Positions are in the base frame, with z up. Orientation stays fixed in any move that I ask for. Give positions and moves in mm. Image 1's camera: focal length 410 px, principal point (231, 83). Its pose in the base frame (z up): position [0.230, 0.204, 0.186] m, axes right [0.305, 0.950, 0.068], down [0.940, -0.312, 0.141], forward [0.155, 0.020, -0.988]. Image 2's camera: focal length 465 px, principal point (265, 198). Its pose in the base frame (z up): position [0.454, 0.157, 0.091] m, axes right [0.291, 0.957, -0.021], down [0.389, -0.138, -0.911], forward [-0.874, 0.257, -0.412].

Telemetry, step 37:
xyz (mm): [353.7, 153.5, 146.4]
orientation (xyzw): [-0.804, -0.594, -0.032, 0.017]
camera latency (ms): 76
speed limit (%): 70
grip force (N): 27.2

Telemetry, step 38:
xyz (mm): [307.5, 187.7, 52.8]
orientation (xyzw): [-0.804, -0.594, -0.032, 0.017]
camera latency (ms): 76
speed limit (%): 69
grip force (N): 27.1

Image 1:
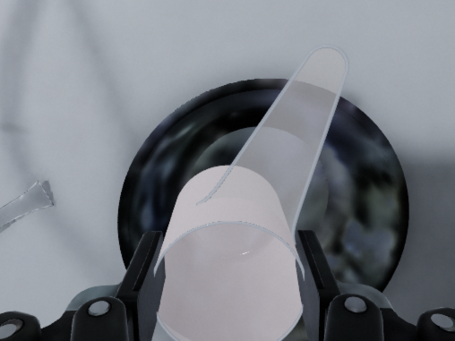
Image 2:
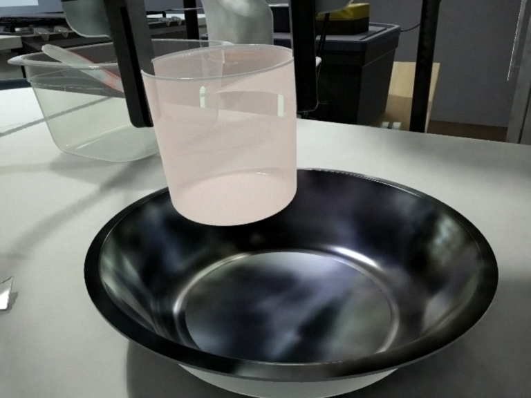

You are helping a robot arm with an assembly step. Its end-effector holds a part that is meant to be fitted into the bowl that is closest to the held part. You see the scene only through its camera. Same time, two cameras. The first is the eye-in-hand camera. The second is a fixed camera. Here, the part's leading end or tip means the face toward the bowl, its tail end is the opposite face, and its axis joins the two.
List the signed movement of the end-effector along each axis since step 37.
[-46.2, 34.2, -93.6]
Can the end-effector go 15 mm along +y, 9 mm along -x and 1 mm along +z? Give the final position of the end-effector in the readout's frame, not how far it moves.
[298.5, 202.7, 53.8]
